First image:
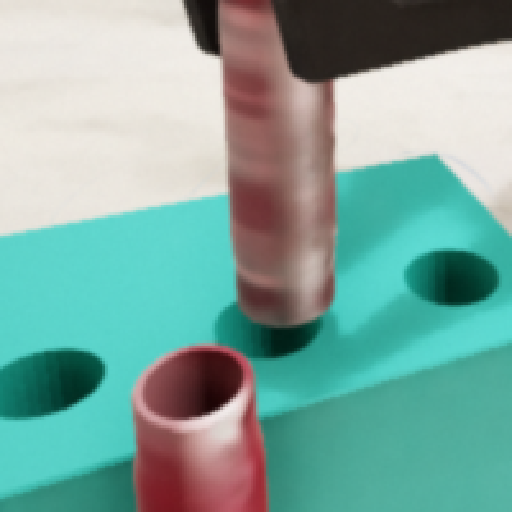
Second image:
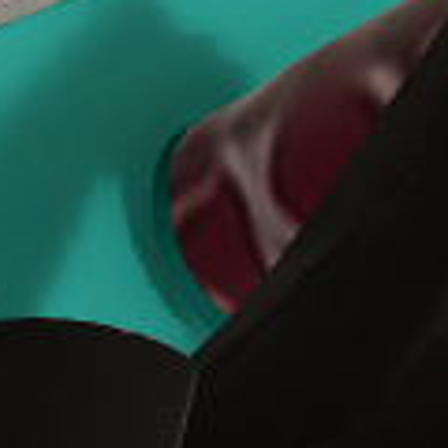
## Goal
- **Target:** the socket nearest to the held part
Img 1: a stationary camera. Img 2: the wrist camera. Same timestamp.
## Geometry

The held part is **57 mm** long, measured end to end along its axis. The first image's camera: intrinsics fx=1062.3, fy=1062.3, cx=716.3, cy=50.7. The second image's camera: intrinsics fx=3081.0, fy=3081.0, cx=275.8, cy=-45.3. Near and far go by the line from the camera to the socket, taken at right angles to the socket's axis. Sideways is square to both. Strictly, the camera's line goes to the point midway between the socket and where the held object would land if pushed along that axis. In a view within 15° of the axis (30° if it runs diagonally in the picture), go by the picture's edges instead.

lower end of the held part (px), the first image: (286, 298)
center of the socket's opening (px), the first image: (268, 324)
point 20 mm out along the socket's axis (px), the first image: (261, 205)
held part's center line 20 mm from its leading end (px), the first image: (282, 179)
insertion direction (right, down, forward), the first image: [-0.10, 0.93, 0.35]
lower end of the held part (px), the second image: (249, 228)
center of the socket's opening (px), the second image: (244, 237)
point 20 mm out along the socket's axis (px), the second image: (429, 158)
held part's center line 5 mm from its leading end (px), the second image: (292, 207)
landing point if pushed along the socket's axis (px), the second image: (215, 243)
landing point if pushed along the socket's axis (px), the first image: (287, 321)
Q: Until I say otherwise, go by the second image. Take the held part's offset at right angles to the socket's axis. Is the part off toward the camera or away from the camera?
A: toward the camera
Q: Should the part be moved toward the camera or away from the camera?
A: away from the camera
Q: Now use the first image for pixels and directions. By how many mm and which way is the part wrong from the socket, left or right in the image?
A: 3 mm right
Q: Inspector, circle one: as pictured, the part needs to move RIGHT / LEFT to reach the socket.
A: Left
